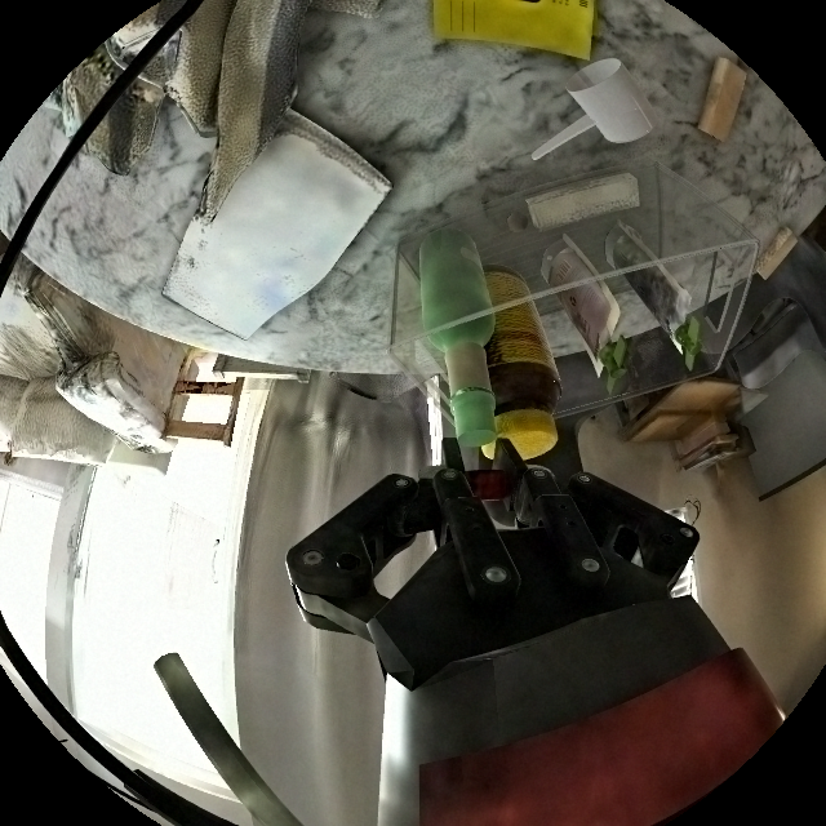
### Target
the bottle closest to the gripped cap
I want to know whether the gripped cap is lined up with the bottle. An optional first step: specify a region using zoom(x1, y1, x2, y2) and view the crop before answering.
zoom(420, 380, 570, 530)
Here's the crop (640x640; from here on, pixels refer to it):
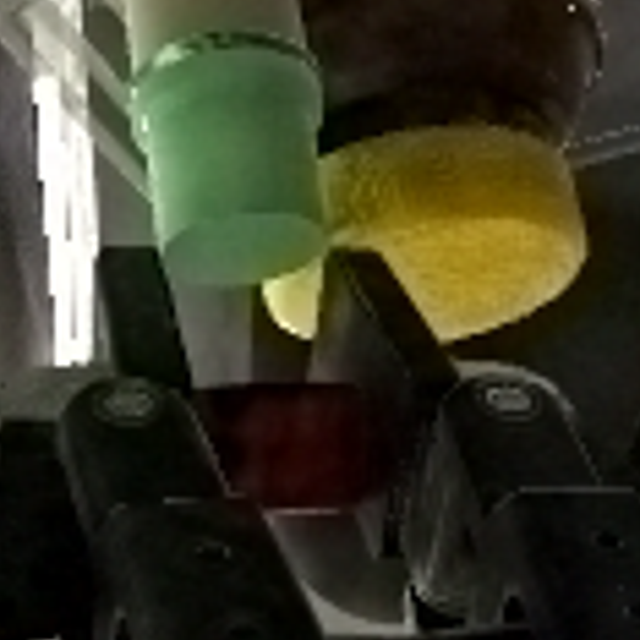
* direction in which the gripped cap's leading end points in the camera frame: [0.00, -0.96, 0.27]
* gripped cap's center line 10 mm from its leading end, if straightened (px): (265, 479)
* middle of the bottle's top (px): (244, 251)
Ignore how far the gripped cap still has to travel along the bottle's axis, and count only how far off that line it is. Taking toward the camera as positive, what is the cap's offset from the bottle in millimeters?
12.6 mm
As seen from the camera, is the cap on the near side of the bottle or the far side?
near
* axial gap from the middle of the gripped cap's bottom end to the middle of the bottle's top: 23.5 mm
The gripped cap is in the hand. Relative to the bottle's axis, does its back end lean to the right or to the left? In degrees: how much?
left, 4 deg
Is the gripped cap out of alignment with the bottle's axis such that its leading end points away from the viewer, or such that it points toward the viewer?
toward
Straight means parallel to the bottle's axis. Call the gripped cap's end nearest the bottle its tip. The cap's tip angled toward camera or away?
toward
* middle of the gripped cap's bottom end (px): (256, 393)
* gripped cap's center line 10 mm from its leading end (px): (259, 483)
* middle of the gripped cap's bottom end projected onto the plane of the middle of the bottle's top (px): (235, 206)
